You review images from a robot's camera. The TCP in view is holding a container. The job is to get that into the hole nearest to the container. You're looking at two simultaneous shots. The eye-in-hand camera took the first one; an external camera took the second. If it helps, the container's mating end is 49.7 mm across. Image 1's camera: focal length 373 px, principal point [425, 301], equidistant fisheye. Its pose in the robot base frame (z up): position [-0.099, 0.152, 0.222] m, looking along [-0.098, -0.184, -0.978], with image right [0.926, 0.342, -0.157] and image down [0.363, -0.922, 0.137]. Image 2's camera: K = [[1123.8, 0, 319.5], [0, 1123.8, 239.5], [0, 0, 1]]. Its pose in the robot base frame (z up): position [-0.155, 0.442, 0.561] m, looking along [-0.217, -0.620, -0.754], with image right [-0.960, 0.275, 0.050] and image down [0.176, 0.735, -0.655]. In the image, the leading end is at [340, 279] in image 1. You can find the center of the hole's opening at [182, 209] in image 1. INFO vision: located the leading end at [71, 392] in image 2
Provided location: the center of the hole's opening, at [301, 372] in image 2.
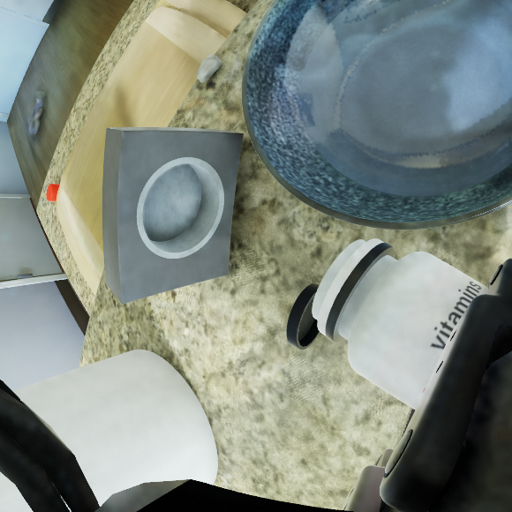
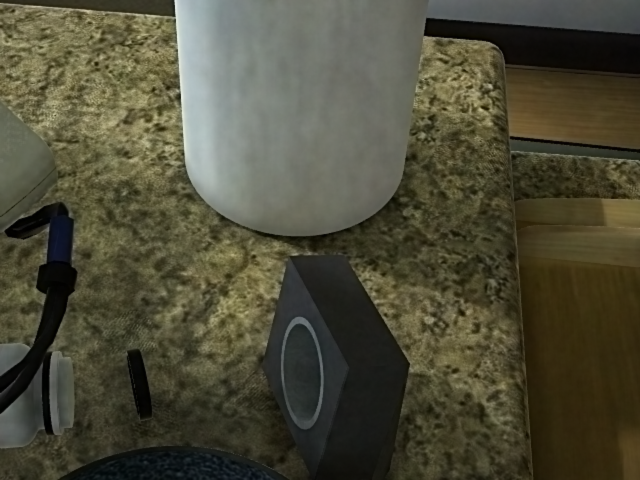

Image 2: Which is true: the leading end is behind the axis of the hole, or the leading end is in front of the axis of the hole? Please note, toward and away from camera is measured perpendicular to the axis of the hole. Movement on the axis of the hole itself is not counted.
in front

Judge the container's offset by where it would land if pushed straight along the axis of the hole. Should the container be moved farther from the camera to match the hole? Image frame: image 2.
Yes

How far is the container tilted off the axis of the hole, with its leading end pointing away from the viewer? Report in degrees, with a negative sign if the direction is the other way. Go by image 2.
-16

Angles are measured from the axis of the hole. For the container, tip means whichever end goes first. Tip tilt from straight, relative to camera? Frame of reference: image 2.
16° toward the camera.

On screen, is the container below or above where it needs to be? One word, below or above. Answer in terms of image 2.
below
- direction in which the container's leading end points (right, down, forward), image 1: [-0.85, -0.52, 0.08]
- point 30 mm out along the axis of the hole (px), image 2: [248, 376]
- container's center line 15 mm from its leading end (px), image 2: [39, 393]
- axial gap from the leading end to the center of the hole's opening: 122.0 mm
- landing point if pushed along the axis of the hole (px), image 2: [302, 377]
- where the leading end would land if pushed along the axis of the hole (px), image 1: [184, 204]

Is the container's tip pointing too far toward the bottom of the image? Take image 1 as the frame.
No
